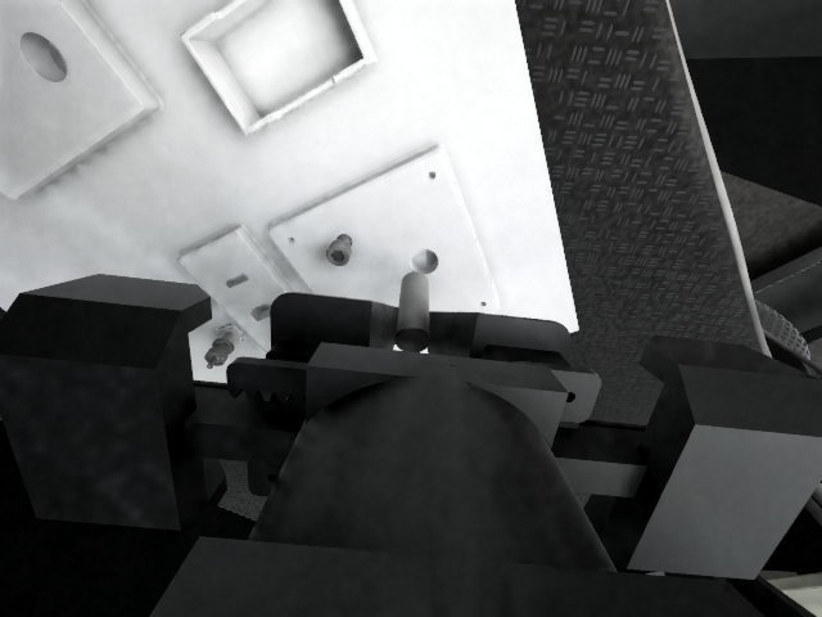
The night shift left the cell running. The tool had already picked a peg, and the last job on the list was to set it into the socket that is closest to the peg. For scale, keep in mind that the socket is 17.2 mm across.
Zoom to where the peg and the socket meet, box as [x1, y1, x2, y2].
[350, 210, 500, 360]
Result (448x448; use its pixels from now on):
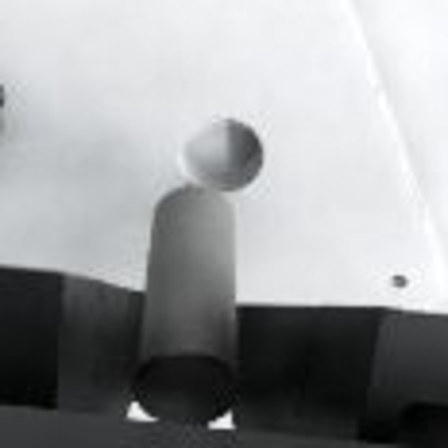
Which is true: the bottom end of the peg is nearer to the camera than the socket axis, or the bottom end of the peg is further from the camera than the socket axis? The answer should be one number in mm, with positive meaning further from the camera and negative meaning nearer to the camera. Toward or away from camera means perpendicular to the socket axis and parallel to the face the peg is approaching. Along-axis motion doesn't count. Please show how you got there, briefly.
Leading end at (194, 219), socket at (220, 157)
Gap along the axis ≈ 18.5 mm
Pushed straight in, it lands at (195, 172)
Its miss has a component of 14.8 px further from the camera
Scale that way ≈ 4.25 px/mm
Offset = 14.8 / 4.25 = 3.5 mm
So: 3.5
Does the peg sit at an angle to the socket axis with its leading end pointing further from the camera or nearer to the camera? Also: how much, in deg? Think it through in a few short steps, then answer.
Leading end at (194, 219)
30 mm back along its center line: (189, 315)
If it were straight, that would be at (192, 315)
The difference has a component of 0.3 px nearer to the camera
At about 4.68 px/mm, that's 0.3 / 4.68 = 0.1 mm
Its back end leans asin(0.1 / 30) = 0° that way
So: 0°
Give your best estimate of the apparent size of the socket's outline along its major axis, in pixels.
84 px
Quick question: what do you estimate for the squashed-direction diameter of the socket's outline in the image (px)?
74 px
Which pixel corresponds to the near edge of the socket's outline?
(221, 118)
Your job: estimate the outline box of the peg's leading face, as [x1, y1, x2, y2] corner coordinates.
[153, 183, 235, 253]
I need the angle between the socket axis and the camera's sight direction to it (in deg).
29°
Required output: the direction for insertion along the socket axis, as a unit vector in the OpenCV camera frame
[0.02, -0.60, 0.80]
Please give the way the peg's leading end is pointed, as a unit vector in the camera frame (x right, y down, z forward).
[0.04, -0.60, 0.80]
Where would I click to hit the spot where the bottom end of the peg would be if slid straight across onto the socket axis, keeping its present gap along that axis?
(221, 204)
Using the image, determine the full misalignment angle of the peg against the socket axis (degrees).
1°
